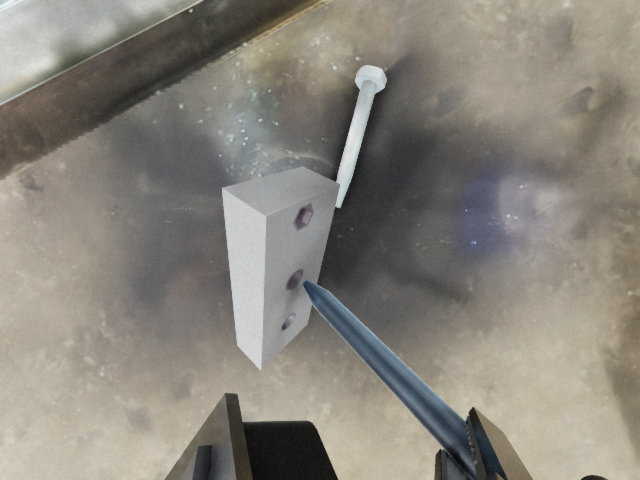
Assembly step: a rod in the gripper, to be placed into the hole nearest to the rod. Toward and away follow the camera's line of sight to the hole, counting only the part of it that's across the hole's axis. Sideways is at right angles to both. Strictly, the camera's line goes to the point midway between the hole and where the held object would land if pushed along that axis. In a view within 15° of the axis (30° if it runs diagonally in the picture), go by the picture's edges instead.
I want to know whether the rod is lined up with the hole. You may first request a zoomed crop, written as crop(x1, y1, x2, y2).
crop(280, 240, 380, 340)
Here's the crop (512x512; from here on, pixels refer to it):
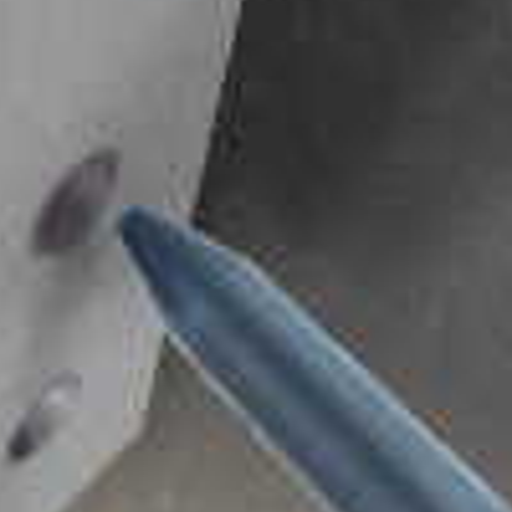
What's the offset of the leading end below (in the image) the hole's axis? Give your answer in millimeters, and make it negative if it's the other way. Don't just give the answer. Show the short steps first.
Leading end at (131, 219), hole at (75, 204)
Gap along the axis ≈ 9.0 mm
Pushed straight in, it lands at (85, 185)
Its miss has a component of 21.3 px up in the image
Scale that way ≈ 6.82 px/mm
Offset = 21.3 / 6.82 = 3.1 mm
=> -3.1
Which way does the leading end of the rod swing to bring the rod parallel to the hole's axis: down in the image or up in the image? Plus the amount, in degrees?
Down, 7 degrees
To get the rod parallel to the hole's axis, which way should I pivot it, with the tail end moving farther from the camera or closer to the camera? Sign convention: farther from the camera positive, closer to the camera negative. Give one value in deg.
15
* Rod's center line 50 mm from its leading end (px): (371, 463)
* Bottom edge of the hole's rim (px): (41, 249)
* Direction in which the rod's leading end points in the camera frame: [-0.61, -0.46, 0.64]
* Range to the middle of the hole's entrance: 18.0 cm
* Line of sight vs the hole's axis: 66 degrees
